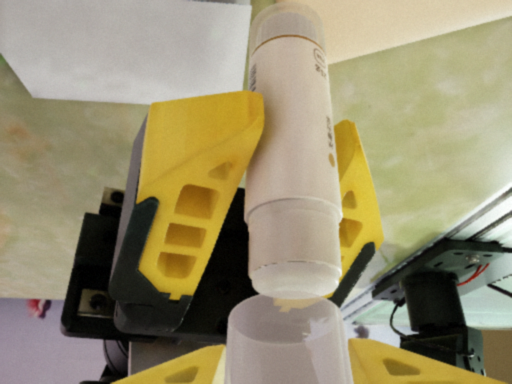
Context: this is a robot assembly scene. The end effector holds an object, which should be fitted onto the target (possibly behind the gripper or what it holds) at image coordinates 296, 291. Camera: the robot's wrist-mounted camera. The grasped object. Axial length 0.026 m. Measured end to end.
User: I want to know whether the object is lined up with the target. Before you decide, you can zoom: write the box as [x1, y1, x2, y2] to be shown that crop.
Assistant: [200, 194, 390, 384]
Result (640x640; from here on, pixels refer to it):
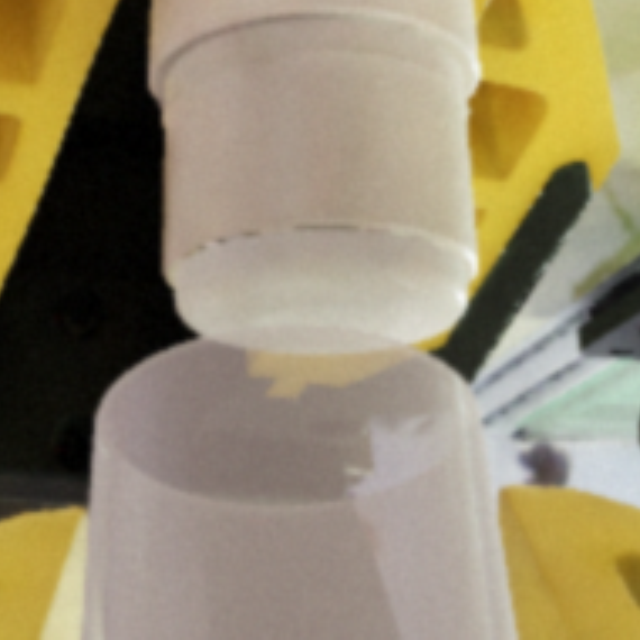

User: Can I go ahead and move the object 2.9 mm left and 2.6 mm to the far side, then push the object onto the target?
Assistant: Not yet. That move goes the wrong way. Swing the object's back end 15 degrees to the far side, pivoting on its leading end. Move the object 2.9 mm right and 2.6 mm to the far side. Then slide it straight on.
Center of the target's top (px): (324, 327)
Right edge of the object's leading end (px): (479, 418)
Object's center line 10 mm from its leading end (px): (293, 576)
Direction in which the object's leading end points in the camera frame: [0.00, -0.71, 0.70]
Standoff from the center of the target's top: 7.2 mm
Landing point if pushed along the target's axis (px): (282, 318)
